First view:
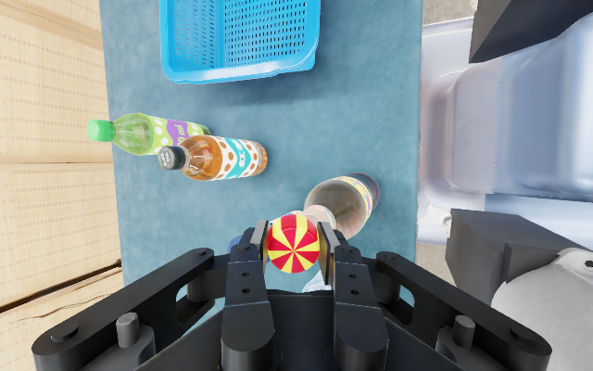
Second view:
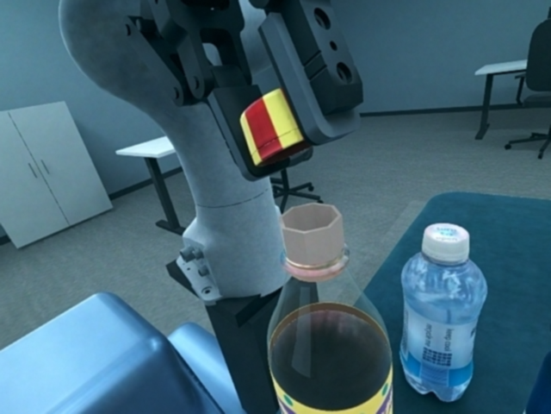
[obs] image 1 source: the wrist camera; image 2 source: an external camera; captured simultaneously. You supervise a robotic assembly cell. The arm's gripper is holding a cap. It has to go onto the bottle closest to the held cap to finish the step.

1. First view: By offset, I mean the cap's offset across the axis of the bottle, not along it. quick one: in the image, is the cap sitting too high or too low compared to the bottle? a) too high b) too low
a
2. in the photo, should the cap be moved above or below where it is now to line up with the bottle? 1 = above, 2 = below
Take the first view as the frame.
2
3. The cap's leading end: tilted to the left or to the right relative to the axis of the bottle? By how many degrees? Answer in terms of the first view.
left, 25°
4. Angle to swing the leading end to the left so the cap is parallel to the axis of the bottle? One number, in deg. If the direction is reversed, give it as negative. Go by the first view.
-25
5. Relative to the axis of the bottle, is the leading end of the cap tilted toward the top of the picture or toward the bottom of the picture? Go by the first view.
up
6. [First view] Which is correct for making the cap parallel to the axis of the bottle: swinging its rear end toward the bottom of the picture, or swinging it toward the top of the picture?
up
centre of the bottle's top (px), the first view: (308, 229)
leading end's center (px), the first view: (293, 237)
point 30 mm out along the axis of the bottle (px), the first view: (292, 241)
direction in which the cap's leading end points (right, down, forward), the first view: [-0.03, -0.21, 0.98]
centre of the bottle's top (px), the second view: (309, 216)
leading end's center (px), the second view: (295, 149)
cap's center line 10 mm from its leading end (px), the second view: (284, 123)
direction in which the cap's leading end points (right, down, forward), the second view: [0.39, 0.92, 0.04]
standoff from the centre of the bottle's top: 29 mm
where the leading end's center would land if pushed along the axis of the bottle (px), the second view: (305, 218)
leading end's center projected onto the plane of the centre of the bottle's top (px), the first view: (308, 226)
